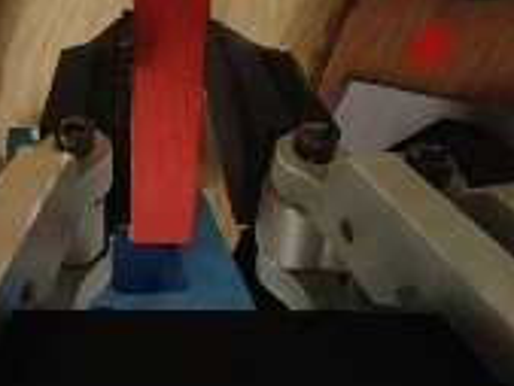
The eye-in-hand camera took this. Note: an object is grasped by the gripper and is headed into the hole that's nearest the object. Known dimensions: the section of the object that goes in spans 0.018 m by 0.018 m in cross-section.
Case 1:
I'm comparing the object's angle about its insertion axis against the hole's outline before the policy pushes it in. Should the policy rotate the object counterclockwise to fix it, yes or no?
Yes.
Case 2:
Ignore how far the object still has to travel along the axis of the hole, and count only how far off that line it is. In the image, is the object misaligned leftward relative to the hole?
No
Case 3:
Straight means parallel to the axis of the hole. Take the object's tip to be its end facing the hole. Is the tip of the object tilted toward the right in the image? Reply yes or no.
yes
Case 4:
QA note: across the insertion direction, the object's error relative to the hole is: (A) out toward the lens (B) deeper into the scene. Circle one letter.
B
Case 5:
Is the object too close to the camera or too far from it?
Too far
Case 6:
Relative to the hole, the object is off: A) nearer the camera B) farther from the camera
B
